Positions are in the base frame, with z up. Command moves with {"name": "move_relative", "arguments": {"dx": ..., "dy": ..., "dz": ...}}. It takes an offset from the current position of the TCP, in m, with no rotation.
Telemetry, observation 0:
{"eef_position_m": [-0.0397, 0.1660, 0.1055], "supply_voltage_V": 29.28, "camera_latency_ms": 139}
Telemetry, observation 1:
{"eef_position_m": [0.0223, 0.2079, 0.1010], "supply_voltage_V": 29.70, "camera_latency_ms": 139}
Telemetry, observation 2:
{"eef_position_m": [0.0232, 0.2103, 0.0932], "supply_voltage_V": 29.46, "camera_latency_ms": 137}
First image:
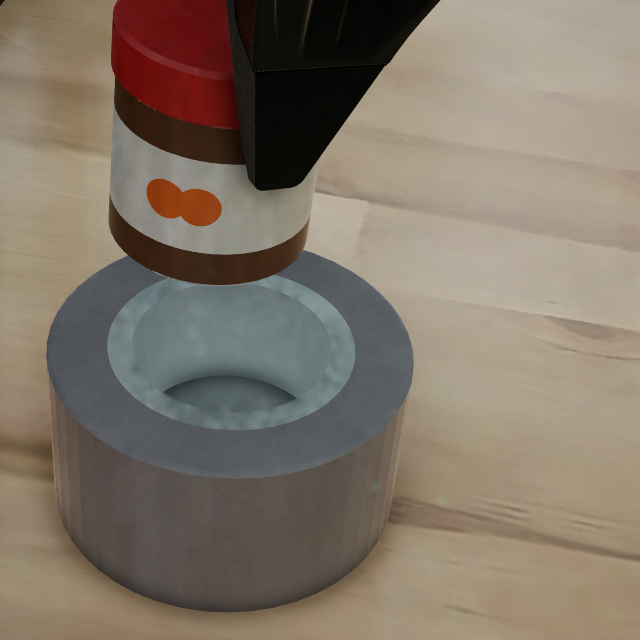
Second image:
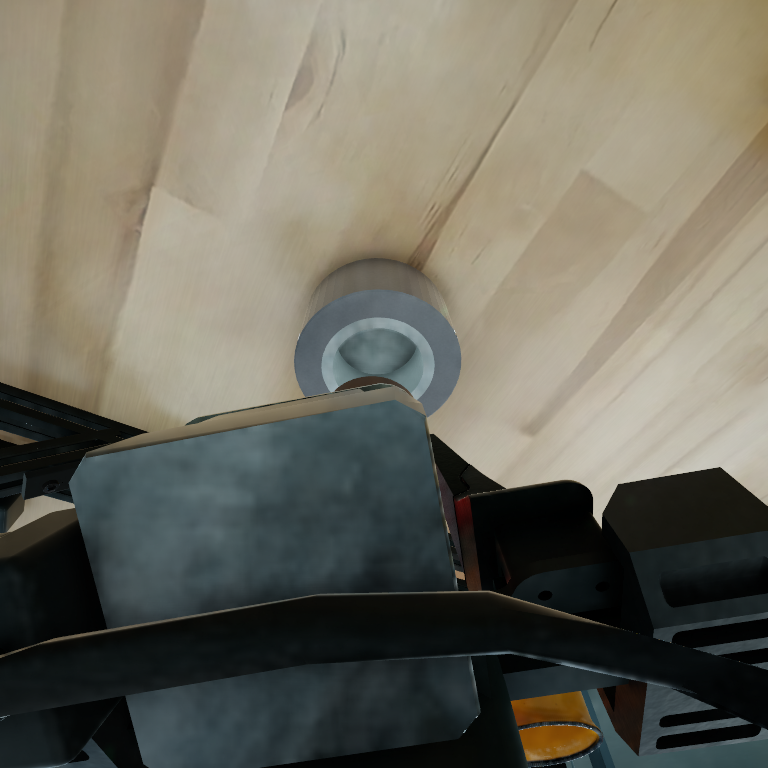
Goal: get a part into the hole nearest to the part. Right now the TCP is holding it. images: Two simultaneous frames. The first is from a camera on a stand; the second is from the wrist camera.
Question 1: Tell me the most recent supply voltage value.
29.46 V

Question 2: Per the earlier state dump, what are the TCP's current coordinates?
[0.0232, 0.2103, 0.0932]

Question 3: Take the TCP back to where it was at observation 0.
{"name": "move_relative", "arguments": {"dx": -0.0629, "dy": -0.0443, "dz": 0.0123}}
